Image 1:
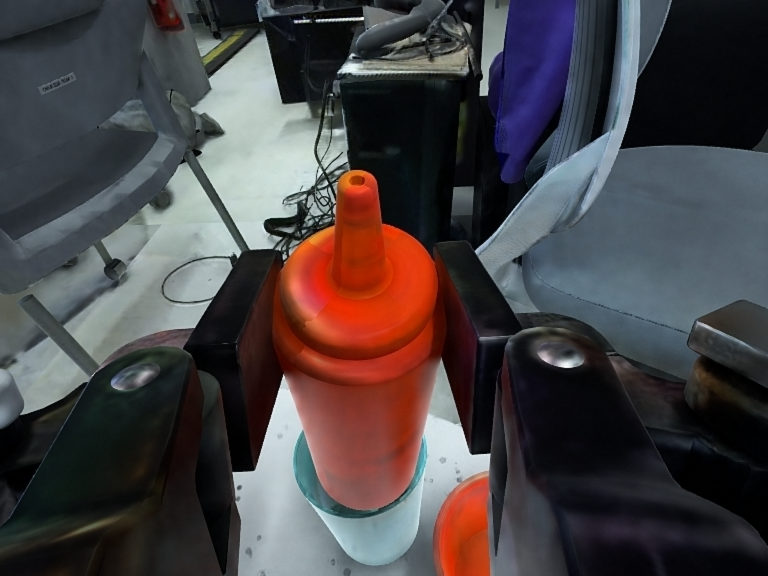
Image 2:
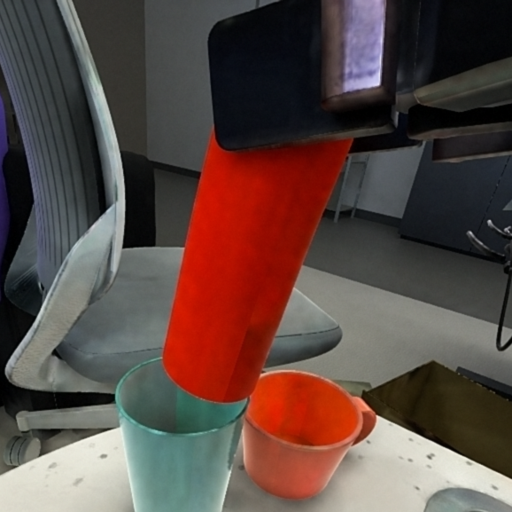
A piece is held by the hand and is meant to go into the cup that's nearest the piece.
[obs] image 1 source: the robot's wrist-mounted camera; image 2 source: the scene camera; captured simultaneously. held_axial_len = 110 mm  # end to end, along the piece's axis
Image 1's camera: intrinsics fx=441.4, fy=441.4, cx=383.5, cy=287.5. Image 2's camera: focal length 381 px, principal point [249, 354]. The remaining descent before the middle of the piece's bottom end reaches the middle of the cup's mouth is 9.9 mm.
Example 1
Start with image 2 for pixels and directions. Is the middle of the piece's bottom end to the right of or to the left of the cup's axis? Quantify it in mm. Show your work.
Leading end at [209, 370], cup at [185, 389]
Gap along the axis ≈ 9.9 mm
Pushed straight in, it lands at [207, 393]
Its miss has a component of 22.5 px to the right
Scale that way ≈ 2.79 px/mm
Offset = 22.5 / 2.79 = 8.1 mm
Answer: right, 8.1 mm
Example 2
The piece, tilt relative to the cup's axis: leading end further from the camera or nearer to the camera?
further
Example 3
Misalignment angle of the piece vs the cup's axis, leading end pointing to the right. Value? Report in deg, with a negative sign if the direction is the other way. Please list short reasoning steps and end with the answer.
Leading end at [209, 370]
50 mm back along its center line: [265, 235]
If it were straight, that would be at [220, 222]
The difference has a component of 44.8 px to the right
At about 3.54 px/mm, that's 44.8 / 3.54 = 12.7 mm
Its back end leans asin(12.7 / 50) = 15° that way, so its leading end points to the left
Answer: -15
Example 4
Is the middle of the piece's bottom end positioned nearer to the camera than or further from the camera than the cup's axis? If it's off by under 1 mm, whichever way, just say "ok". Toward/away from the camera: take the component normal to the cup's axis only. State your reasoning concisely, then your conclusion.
Image 2: leading end at [209, 370], cup at [185, 389]
Image 1: leading end at [366, 454], cup at [359, 449]
Let g be the gap along the axis, d the offset away from image 2's camera, and s the offset to the right in image 2
s ≈ 8.1 mm
In image 2 it looks 6.7 mm out along the axis: 0.8 g + 0.6 d - 0.02 s = 6.7
In image 1 it looks 1.6 mm across the axis (right is positive): 0.92 d + 0.39 s = 1.6
Solving: g = 9.8 mm, d = -1.7 mm
Answer: nearer
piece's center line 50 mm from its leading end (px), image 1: [368, 398]
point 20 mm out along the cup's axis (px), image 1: [352, 419]
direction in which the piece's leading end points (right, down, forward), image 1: [-0.04, 0.58, 0.81]
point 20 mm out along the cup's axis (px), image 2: [187, 341]
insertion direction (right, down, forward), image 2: [-0.12, 0.85, 0.52]
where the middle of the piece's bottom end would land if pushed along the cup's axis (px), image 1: [369, 469]
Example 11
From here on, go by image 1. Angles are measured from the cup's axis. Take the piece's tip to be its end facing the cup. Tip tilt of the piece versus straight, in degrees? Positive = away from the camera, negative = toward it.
+14°
